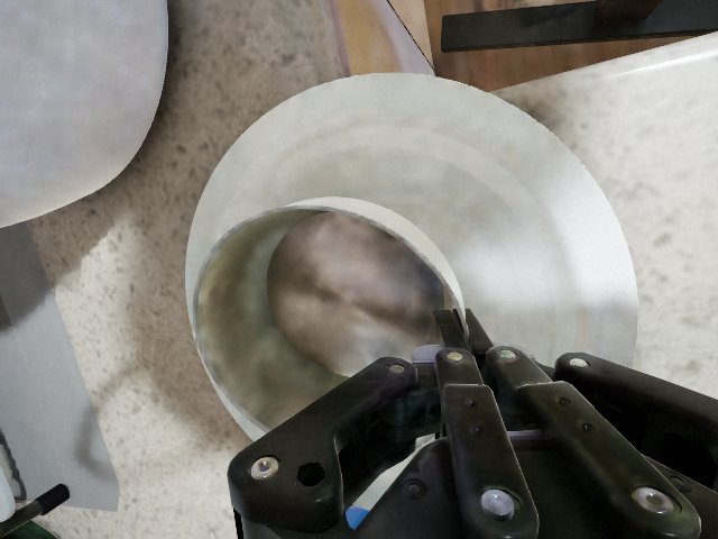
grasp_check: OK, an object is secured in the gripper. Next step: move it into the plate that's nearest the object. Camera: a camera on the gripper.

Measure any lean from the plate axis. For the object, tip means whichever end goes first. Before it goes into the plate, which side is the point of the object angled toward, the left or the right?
It's angled toward the left.
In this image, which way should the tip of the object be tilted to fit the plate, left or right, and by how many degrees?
Right, 3 degrees
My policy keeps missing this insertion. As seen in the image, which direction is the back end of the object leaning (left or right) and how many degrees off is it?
Right, 3 degrees
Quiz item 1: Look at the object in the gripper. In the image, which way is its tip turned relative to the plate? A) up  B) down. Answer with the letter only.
A
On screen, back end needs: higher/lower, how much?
Higher, 9°
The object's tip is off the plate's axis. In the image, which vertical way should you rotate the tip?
Down
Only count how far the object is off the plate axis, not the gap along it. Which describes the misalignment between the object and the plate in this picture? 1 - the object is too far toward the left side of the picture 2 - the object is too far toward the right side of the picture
1
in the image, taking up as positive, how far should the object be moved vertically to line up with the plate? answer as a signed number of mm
-15.4 mm
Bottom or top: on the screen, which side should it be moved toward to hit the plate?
bottom
